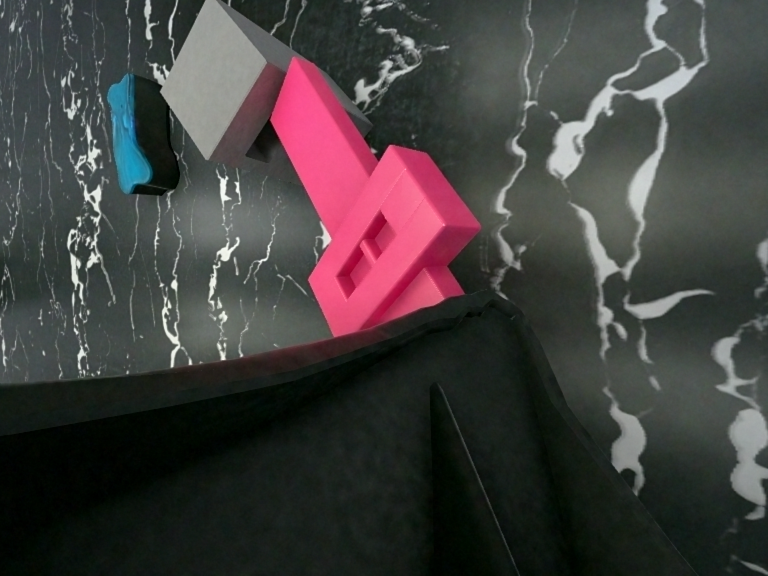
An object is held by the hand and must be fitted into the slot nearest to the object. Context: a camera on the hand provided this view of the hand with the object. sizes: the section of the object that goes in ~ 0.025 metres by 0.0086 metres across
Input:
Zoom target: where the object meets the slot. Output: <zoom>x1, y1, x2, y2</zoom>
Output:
<zoom>30, 0, 430, 400</zoom>
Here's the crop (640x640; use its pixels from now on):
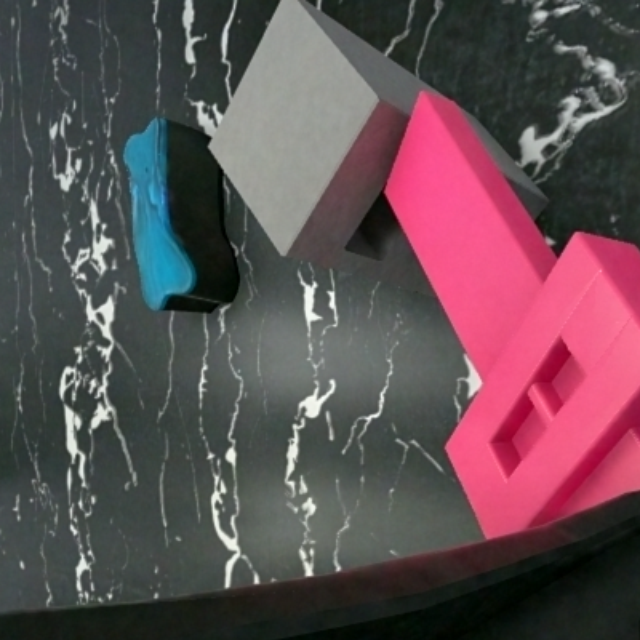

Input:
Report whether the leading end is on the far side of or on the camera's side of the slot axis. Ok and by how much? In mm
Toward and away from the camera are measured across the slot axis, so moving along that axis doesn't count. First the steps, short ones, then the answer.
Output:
Leading end at (417, 147), slot at (393, 209)
Gap along the axis ≈ 4.0 mm
Pushed straight in, it lands at (408, 137)
Its miss has a component of 44.8 px towards the camera
Scale that way ≈ 3.28 px/mm
Offset = 44.8 / 3.28 = 13.7 mm
Answer: 13.7 mm to the camera's side

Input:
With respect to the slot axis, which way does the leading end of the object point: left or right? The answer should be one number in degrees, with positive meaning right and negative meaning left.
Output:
7

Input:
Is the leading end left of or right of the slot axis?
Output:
Right

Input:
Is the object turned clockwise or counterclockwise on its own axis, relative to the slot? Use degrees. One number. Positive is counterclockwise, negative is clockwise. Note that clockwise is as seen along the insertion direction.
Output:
16

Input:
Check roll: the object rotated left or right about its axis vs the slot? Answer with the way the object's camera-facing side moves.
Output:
Left

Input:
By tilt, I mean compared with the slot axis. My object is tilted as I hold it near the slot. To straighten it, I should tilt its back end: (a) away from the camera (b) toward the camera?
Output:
a
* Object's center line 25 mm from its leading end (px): (458, 217)
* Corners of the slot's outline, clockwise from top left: (407, 149), (445, 170), (382, 261), (342, 249)
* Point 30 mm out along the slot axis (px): (457, 291)
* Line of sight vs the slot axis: 47°
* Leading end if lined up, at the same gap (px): (401, 220)
